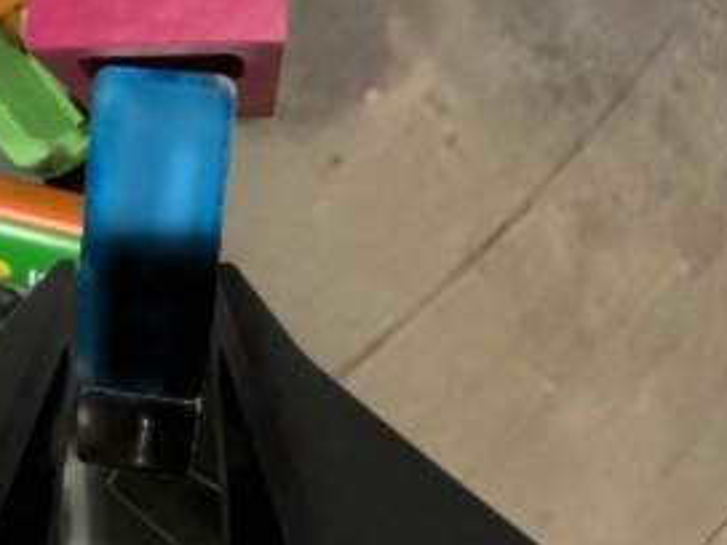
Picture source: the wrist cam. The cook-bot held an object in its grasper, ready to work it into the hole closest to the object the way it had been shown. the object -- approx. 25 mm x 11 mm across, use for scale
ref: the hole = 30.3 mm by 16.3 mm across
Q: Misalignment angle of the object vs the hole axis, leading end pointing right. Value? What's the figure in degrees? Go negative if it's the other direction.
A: +4
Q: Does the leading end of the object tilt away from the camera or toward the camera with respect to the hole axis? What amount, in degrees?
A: 13 degrees toward
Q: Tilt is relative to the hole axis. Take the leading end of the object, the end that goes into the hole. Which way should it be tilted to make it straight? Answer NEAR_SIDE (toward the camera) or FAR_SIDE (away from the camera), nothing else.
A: FAR_SIDE
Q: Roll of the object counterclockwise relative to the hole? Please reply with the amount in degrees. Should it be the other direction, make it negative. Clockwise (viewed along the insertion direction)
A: -1
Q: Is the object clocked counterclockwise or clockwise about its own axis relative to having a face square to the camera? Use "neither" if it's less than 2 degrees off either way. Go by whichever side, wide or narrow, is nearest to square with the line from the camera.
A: Counterclockwise
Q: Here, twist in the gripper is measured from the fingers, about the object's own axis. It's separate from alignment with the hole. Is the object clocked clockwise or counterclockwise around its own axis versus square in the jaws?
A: Counterclockwise
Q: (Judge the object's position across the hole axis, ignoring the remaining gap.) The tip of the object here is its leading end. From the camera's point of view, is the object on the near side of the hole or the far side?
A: The near side.
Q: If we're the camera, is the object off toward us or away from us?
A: toward us
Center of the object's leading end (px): [167, 71]
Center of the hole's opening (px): [162, 69]
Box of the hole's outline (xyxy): [71, 53, 245, 82]
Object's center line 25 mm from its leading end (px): [155, 210]
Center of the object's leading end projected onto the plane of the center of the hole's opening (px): [167, 63]
